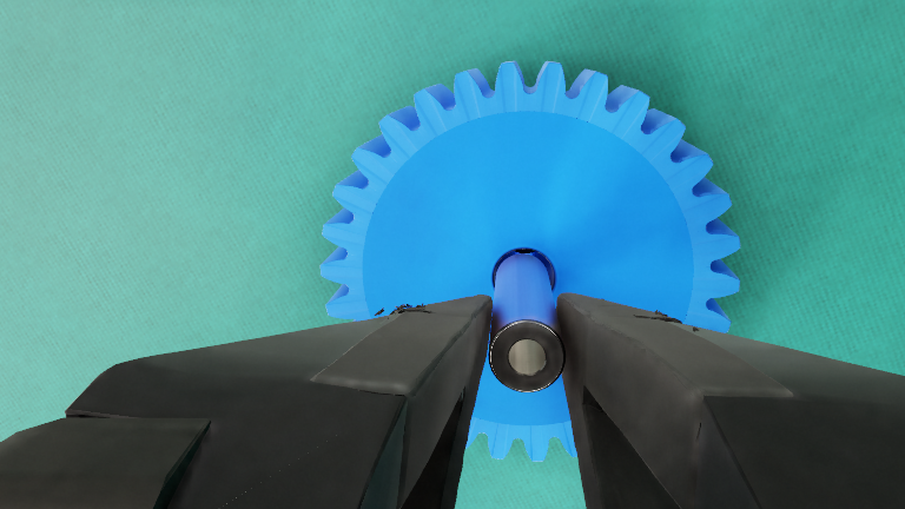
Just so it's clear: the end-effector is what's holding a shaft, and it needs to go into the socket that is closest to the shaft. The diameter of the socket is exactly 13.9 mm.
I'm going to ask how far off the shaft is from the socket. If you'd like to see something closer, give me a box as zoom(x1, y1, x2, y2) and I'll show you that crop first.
zoom(430, 220, 600, 390)
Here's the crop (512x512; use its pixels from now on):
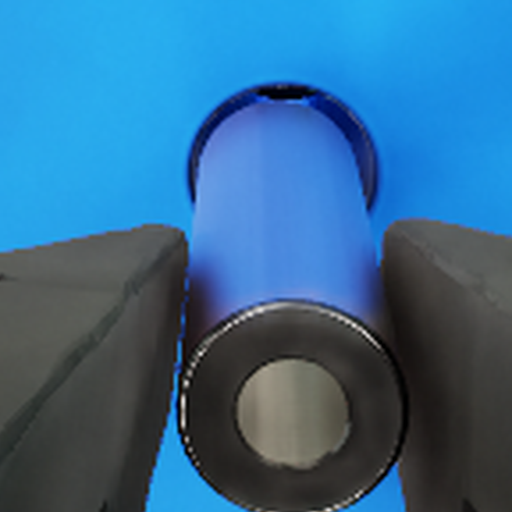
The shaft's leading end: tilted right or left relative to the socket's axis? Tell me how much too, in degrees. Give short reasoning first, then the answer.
Leading end at [277, 177]
50 mm back along its center line: [290, 392]
If it were straight, that would be at [267, 462]
The difference has a component of 20.9 px right
At about 18.79 px/mm, that's 20.9 / 18.79 = 1.1 mm
Its back end leans asin(1.1 / 50) = 1° that way, so its leading end points left
Final answer: left, 1 deg
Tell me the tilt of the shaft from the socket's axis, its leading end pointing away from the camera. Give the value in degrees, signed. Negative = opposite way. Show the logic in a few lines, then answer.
If it were straight, the shaft would be seen about 18° from end-on
It's seen about 13° from end-on
Its back end leans 18 - 13 = 5° toward the camera, so its leading end points away from the camera
Final answer: 5
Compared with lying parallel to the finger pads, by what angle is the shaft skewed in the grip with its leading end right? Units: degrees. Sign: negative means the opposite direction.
0
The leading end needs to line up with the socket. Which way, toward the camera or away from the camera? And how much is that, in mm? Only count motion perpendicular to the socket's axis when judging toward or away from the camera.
away, 0.4 mm
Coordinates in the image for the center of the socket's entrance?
[282, 175]
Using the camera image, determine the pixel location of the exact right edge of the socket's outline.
[374, 178]
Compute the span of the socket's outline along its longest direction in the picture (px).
181 px
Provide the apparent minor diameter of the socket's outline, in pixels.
171 px
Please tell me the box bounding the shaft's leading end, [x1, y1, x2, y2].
[198, 100, 356, 253]
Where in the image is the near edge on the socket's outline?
[285, 88]
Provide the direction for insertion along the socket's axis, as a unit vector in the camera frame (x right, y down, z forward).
[0.11, -0.27, 0.96]
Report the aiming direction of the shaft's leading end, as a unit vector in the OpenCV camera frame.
[0.08, -0.19, 0.98]
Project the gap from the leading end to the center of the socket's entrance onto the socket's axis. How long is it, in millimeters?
1.8 mm
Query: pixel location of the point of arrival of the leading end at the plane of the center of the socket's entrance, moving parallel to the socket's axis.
[277, 170]
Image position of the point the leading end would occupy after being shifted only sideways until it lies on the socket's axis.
[282, 182]
